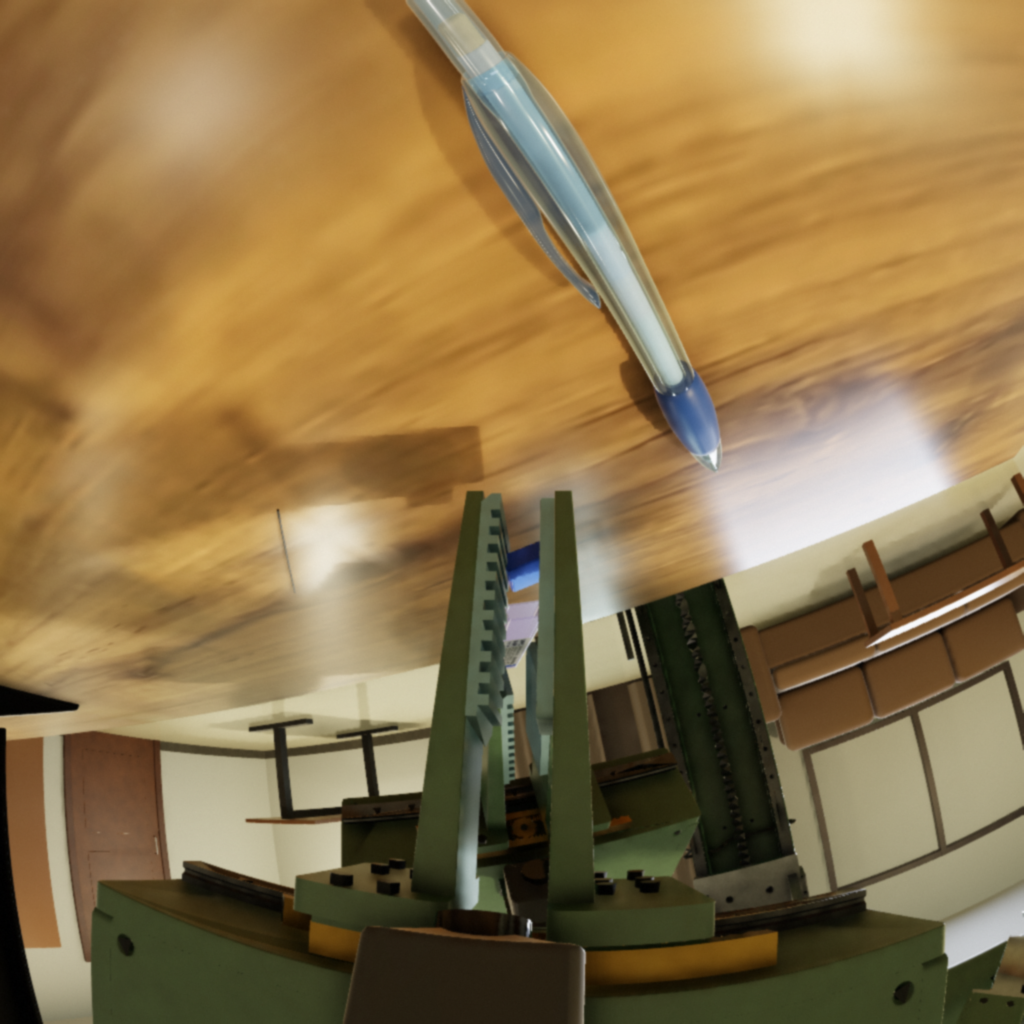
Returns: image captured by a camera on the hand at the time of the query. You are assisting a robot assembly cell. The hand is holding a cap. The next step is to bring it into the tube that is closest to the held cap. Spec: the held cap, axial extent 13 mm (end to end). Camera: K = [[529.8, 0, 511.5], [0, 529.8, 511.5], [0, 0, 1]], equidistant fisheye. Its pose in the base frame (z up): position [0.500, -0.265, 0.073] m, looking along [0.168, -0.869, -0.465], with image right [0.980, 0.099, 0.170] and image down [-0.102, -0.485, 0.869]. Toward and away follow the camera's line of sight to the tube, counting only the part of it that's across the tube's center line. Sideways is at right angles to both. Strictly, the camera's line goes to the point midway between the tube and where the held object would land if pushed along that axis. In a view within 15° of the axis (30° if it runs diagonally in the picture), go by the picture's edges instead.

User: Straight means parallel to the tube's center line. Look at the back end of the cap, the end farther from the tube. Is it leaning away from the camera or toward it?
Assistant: Away

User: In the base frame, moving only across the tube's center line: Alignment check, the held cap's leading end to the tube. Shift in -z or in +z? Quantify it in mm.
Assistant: +z, 5.7 mm

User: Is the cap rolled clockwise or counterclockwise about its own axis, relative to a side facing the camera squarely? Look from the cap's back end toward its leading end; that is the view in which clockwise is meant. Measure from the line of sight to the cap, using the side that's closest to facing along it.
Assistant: Counterclockwise

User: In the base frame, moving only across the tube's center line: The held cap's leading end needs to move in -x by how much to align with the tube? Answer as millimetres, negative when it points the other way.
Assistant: 0.6

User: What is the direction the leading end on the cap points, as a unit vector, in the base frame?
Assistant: [0.15, -0.98, 0.15]

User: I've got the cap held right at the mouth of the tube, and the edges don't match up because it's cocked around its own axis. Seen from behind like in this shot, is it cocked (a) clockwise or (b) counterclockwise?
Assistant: b

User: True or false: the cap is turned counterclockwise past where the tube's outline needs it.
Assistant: True

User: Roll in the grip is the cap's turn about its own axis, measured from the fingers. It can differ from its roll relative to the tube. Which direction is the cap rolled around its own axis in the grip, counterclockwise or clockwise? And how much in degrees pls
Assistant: Counterclockwise, 25.4 deg

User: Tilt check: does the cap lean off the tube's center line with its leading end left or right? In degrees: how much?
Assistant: Right, 12.3 deg

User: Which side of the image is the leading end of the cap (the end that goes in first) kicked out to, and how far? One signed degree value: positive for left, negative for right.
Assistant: -12.3°

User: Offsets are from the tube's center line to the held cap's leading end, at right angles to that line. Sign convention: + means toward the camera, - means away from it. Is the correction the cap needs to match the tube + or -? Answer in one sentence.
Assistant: The correction is +.

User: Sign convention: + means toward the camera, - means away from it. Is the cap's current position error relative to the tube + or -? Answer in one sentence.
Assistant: The error is -.

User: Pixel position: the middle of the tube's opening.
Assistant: (525, 610)

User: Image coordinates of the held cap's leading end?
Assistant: (527, 581)

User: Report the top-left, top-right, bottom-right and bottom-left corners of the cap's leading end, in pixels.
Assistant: (507, 582), (541, 568), (546, 579), (513, 593)

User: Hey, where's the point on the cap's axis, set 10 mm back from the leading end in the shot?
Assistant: (525, 561)

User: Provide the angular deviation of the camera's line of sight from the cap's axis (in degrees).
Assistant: 28.5 deg

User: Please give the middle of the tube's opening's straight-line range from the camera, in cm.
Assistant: 14.0 cm

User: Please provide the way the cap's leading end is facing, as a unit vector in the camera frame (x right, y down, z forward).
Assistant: [0.08, 0.58, 0.81]

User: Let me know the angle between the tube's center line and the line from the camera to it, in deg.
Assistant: 19.0 deg

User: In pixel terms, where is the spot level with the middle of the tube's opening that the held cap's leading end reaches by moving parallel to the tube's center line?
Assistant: (524, 589)

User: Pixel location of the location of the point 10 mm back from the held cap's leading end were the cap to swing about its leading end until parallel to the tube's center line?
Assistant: (532, 566)
